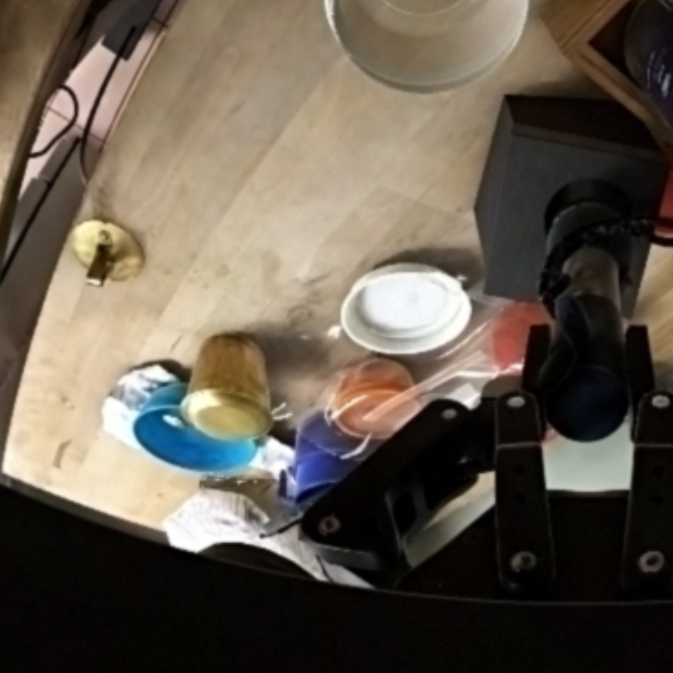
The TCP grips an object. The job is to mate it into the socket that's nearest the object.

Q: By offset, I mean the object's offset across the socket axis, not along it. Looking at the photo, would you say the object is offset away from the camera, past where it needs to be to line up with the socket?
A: Yes

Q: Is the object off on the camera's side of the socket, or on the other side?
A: the other side

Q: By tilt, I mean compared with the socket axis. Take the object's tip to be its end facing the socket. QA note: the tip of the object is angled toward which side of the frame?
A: Right
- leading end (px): (591, 234)
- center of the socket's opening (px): (590, 222)
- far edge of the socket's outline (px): (597, 264)
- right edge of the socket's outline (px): (636, 214)
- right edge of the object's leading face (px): (632, 229)
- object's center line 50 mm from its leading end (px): (590, 275)
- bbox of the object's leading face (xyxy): [550, 196, 631, 271]
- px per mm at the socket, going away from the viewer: 1.8

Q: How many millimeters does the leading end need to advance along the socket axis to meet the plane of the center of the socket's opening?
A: Unclear at this size: roughly 0 to 23 mm. A closer look would help.
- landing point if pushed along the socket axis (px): (590, 227)
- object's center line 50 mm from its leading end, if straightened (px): (597, 275)
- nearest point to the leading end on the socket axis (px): (591, 229)
